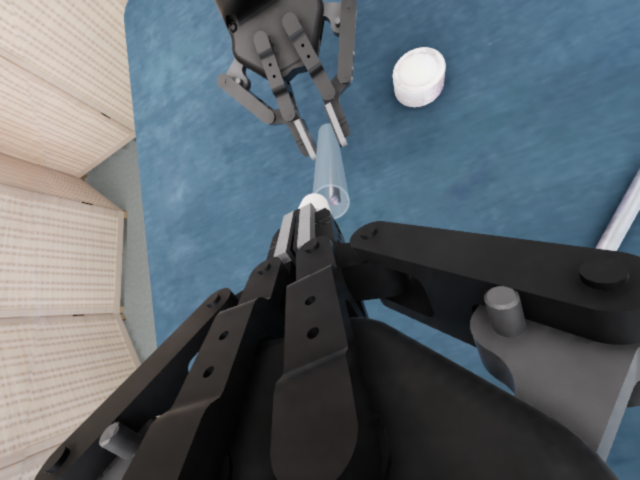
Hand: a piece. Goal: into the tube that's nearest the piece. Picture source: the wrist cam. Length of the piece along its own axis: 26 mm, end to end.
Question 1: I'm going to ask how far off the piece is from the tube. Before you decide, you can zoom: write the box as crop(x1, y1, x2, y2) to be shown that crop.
crop(240, 140, 350, 250)
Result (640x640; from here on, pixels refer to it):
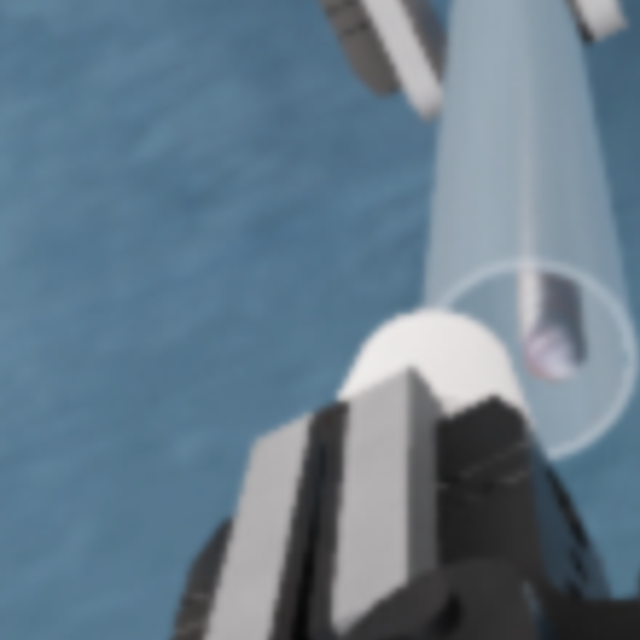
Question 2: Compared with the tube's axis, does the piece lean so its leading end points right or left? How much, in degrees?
0°
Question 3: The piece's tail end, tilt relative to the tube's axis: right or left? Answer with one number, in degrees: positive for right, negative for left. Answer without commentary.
0
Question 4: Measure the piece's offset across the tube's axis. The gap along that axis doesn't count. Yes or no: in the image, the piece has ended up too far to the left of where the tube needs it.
Yes
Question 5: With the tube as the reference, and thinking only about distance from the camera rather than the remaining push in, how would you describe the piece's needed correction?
Closer to the camera
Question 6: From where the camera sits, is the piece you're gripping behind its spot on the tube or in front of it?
Behind
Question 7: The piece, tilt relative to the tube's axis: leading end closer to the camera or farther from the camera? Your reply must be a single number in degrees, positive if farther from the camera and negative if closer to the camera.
1
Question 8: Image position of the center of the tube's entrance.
[527, 365]
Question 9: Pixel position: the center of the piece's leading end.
[434, 384]
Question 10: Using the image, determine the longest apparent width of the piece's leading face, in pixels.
162
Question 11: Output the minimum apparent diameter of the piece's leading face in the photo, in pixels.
149
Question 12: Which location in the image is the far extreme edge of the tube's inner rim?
[525, 454]
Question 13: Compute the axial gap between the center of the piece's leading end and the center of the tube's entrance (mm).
1.7
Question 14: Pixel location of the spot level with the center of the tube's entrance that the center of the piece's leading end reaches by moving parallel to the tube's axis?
[434, 377]
